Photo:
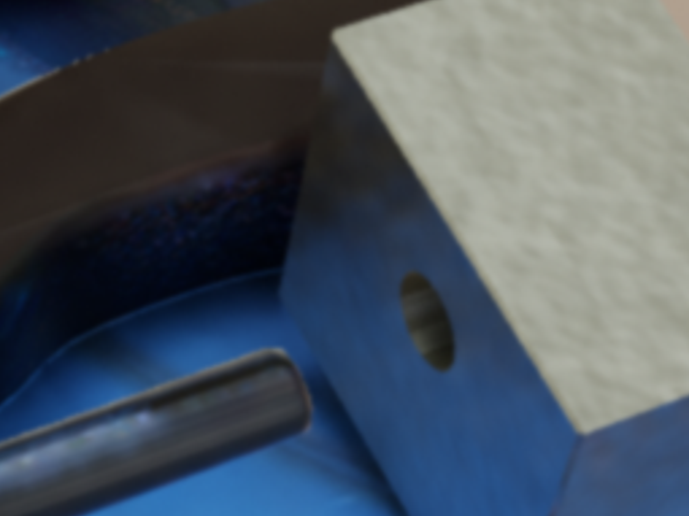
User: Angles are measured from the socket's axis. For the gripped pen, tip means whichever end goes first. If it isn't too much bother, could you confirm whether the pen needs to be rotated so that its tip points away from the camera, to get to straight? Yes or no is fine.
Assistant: Yes

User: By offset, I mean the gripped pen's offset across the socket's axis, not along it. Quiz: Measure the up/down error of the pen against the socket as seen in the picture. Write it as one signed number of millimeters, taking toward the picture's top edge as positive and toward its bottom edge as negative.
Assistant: -2.1 mm

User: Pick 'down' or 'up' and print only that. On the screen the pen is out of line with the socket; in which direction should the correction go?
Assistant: up

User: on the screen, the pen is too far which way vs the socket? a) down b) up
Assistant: a

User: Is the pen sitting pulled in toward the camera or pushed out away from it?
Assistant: Pushed out away from the camera, 7.5 mm.

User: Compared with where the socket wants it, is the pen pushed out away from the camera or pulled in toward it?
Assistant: Pushed out
